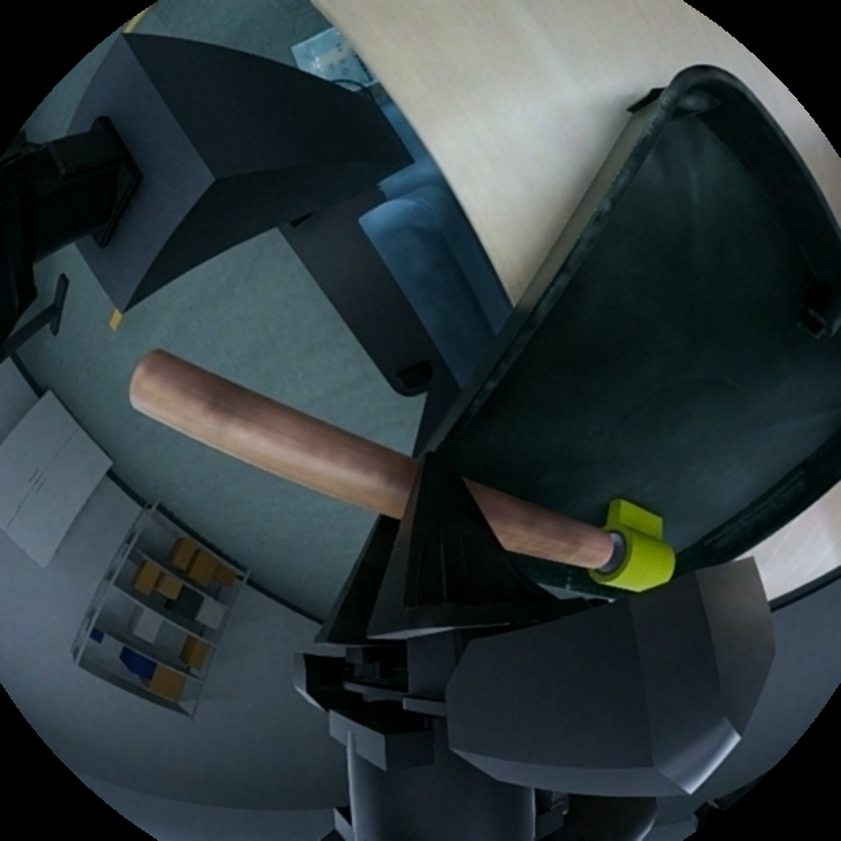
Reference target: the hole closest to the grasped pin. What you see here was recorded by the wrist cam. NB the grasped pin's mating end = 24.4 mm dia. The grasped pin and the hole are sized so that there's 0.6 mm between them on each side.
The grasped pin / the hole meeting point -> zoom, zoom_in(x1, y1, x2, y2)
zoom_in(450, 410, 710, 670)
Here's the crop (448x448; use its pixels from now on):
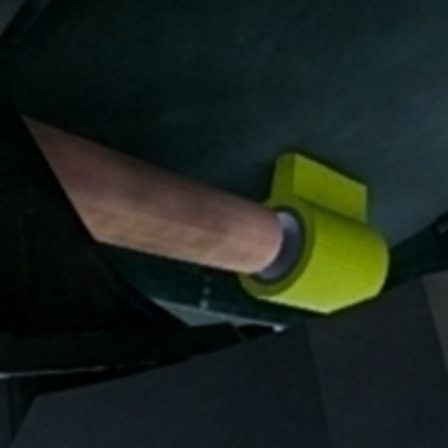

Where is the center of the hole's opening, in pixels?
x=274, y=245

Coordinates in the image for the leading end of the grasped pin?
x=256, y=239

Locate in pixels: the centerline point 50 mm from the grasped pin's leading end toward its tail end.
x=161, y=212

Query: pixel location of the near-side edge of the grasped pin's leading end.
x=282, y=247

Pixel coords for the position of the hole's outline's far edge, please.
x=252, y=238

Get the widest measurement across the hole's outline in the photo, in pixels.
68 px

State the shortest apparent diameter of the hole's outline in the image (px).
46 px

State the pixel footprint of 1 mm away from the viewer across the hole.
1.8

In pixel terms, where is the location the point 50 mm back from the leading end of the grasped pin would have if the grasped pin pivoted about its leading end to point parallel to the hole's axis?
x=149, y=203

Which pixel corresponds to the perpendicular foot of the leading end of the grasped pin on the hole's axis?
x=242, y=234

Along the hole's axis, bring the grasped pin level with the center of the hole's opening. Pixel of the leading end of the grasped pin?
x=289, y=249

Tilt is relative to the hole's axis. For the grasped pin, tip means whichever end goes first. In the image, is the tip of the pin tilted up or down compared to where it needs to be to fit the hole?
up

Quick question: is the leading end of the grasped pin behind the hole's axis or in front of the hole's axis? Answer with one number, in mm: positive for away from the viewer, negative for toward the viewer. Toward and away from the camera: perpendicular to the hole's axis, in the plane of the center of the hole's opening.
-8

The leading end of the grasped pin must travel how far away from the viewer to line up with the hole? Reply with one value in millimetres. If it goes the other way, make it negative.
8

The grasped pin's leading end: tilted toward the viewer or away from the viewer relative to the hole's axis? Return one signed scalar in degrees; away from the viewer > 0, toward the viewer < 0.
8.3

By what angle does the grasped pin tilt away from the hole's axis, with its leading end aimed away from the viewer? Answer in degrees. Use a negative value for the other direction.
8.3
